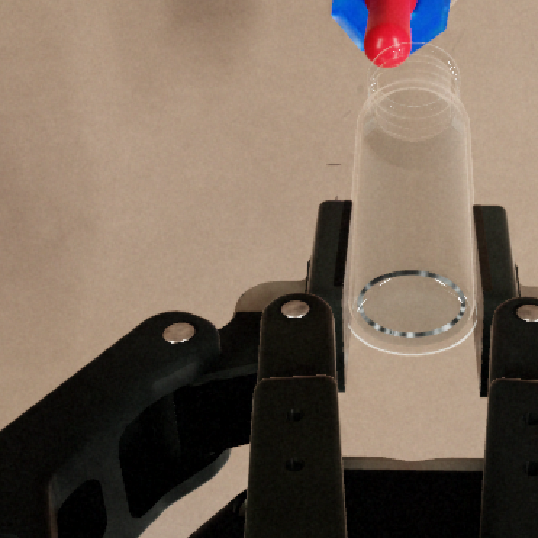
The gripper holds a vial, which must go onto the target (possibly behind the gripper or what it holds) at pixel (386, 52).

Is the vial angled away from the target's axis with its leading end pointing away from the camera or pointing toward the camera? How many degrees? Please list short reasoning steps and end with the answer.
Leading end at (413, 77)
50 mm back along its center line: (412, 226)
If it were straight, that would be at (413, 181)
The difference has a component of 49.3 px away from the camera
At about 4.04 px/mm, that's 49.3 / 4.04 = 12.2 mm
Its tail end leans asin(12.2 / 50) = 14° that way, so its leading end points toward the camera
So: toward, 14°
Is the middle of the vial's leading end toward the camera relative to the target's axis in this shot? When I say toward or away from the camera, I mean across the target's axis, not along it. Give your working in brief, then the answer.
Leading end at (413, 77), target at (386, 52)
Gap along the axis ≈ 11.1 mm
Pushed straight on, it lands at (413, 59)
Its miss has a component of 5.5 px away from the camera
Scale that way ≈ 3.53 px/mm
Offset = 5.5 / 3.53 = 1.6 mm
So: no
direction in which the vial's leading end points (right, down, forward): [0.02, -0.70, 0.71]
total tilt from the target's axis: 14°
